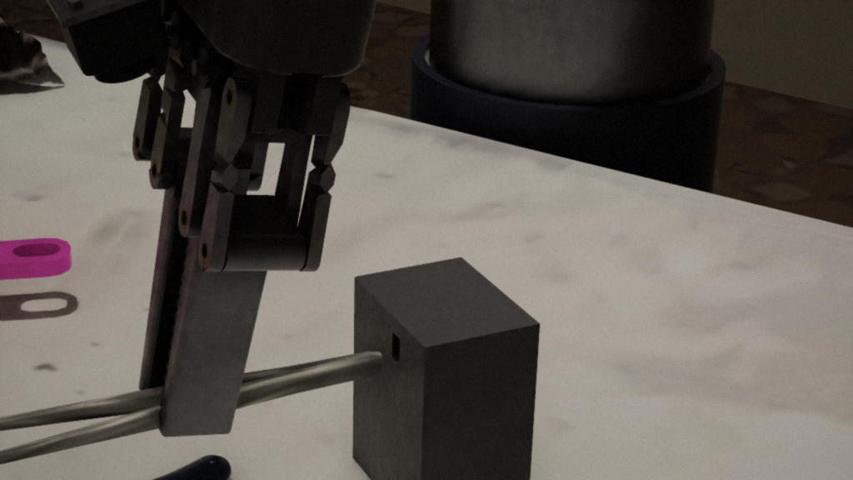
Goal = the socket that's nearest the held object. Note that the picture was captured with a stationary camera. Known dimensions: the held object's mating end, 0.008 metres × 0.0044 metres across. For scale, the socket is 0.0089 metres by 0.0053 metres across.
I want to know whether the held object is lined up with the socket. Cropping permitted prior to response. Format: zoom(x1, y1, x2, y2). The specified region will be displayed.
zoom(310, 300, 430, 420)
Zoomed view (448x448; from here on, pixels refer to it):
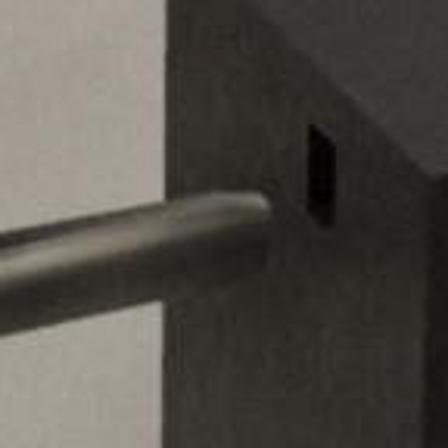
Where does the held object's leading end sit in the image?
[264, 230]
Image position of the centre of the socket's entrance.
[321, 180]
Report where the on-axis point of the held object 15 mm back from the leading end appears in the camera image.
[101, 264]
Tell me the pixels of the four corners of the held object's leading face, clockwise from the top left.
[259, 188], [271, 204], [268, 271], [256, 255]
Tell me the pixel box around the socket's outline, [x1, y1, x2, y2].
[307, 120, 335, 240]
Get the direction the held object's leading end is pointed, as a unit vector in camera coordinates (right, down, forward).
[0.90, -0.16, 0.40]
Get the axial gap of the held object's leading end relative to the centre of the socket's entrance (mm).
3
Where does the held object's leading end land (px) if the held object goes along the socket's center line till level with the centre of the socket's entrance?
[299, 222]
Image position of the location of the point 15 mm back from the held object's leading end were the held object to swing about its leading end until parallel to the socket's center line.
[102, 263]
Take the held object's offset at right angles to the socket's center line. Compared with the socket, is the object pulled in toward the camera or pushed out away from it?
Pushed out
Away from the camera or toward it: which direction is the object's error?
Away from the camera.
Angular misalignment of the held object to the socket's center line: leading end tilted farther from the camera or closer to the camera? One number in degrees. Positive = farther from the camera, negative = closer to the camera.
-0.9
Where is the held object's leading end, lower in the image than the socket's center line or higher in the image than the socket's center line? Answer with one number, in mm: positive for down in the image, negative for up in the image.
3
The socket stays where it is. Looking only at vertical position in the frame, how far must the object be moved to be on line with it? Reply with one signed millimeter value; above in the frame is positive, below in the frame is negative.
+3 mm
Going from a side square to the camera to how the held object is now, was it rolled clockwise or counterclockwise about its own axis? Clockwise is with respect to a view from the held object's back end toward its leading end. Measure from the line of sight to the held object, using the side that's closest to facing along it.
Clockwise
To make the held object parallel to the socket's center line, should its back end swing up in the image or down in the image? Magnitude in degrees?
0.0°
